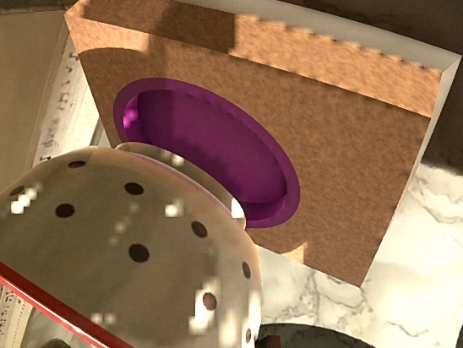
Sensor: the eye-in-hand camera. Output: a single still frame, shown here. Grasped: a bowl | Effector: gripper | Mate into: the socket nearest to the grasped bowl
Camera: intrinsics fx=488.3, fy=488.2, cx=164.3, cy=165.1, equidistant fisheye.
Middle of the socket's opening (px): (200, 161)
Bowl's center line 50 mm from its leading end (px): (101, 312)
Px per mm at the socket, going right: 2.5
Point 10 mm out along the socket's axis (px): (188, 179)
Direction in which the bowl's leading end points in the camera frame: [0.50, -0.77, 0.39]
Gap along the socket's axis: 25.0 mm
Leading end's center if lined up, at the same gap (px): (169, 207)
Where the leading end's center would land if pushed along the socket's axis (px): (211, 143)

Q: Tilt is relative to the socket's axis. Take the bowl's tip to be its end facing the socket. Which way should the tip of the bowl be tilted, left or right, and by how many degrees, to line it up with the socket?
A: Right, 2 degrees

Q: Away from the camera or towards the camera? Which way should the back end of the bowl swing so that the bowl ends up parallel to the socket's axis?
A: Towards

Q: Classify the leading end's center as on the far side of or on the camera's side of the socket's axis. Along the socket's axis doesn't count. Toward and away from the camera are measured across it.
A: Camera's side

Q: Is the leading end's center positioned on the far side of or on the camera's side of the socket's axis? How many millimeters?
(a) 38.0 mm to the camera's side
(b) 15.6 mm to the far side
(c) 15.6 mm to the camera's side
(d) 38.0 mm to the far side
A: c
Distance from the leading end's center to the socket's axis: 15.6 mm
